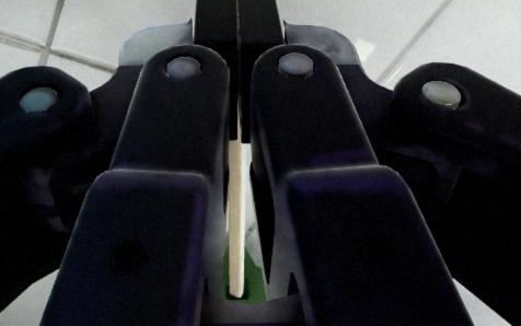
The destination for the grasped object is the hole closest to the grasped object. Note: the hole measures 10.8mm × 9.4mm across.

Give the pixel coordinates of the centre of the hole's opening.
(237, 289)
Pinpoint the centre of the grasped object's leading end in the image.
(236, 291)
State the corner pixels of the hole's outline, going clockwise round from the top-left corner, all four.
(225, 279), (249, 278), (250, 299), (225, 300)
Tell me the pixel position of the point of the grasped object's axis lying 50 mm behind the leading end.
(236, 229)
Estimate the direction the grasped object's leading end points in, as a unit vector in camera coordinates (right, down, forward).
[0.00, 0.75, 0.66]
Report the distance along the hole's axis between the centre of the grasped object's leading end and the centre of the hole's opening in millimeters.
4 mm
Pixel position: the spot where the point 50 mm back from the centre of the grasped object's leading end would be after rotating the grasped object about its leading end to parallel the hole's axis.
(236, 225)
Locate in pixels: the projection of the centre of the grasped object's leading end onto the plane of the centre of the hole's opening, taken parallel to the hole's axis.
(236, 296)
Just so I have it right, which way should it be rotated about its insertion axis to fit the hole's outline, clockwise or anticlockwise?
Anticlockwise
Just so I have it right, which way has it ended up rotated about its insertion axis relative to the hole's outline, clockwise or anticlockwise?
Clockwise
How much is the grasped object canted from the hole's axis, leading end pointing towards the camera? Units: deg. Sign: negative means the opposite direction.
-2
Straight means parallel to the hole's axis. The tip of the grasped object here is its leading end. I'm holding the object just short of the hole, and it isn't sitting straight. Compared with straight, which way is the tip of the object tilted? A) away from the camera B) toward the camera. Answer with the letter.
A
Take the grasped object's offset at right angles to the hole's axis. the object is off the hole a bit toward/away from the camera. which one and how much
toward, 3 mm
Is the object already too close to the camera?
Yes
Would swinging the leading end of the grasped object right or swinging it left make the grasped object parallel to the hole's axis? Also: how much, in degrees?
0°
